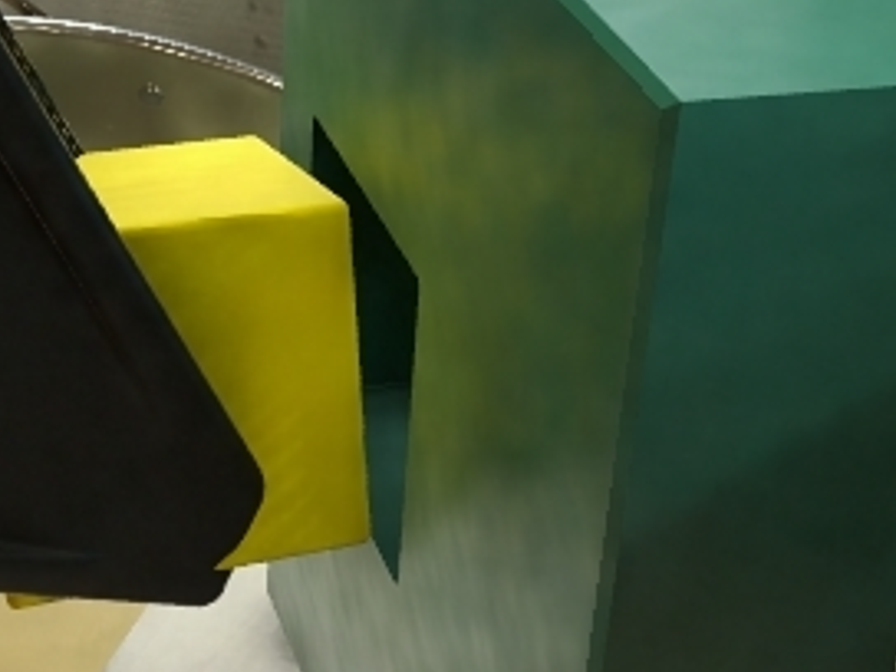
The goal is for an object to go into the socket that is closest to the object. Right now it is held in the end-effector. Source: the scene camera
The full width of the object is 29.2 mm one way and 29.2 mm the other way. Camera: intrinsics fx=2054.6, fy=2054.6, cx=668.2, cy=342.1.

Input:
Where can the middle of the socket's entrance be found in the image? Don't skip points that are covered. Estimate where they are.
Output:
(354, 345)
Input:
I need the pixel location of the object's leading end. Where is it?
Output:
(313, 329)
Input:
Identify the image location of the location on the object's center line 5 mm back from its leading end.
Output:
(256, 338)
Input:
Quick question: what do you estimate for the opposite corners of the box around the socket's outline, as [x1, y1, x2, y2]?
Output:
[302, 112, 419, 588]
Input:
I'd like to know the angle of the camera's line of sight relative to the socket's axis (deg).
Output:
75°
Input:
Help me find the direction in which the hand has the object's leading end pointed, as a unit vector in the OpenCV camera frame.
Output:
[0.91, -0.14, 0.40]
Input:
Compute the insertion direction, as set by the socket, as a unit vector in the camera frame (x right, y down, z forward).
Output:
[0.91, -0.11, 0.41]
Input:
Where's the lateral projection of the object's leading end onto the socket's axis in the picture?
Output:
(324, 349)
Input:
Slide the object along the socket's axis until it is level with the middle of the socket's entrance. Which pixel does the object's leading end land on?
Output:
(342, 326)
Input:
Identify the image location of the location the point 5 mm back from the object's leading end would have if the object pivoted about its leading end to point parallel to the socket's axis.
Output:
(256, 336)
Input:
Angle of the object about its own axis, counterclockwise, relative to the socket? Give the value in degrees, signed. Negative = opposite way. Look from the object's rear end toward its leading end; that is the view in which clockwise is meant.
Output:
15
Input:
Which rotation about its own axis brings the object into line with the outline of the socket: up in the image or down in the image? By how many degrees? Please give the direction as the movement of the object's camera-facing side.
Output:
down, 15°
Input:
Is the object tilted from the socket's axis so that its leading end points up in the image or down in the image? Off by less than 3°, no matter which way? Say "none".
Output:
none
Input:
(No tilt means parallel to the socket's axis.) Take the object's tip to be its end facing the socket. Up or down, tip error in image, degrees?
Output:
Up 2°
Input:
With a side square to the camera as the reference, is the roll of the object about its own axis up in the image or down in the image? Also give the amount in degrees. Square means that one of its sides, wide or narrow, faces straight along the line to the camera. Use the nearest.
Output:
down, 17°
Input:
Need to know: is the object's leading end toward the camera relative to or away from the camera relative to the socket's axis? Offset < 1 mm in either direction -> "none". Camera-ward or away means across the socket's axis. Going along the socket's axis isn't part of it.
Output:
away
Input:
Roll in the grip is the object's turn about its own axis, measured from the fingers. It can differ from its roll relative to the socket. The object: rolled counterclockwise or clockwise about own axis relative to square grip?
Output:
counterclockwise
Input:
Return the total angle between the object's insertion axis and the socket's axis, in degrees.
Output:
2°
